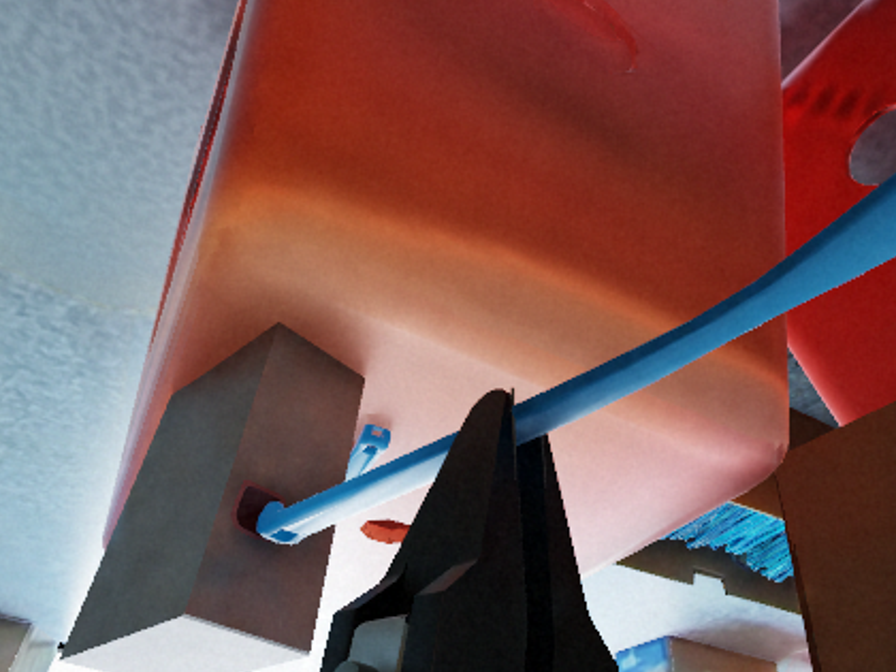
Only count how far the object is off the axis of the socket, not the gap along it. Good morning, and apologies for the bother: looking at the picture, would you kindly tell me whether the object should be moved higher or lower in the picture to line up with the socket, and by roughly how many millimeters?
Higher, by 4 mm

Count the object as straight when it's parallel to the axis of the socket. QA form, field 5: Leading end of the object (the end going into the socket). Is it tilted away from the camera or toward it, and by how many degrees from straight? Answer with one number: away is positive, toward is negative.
2.3°

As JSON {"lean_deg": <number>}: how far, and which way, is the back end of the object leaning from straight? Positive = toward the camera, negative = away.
{"lean_deg": 2.3}

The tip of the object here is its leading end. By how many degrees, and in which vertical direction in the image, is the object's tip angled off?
2.8° down

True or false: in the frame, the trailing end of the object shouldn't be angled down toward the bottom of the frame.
False

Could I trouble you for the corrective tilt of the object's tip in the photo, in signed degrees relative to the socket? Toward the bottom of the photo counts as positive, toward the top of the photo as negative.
-2.8°
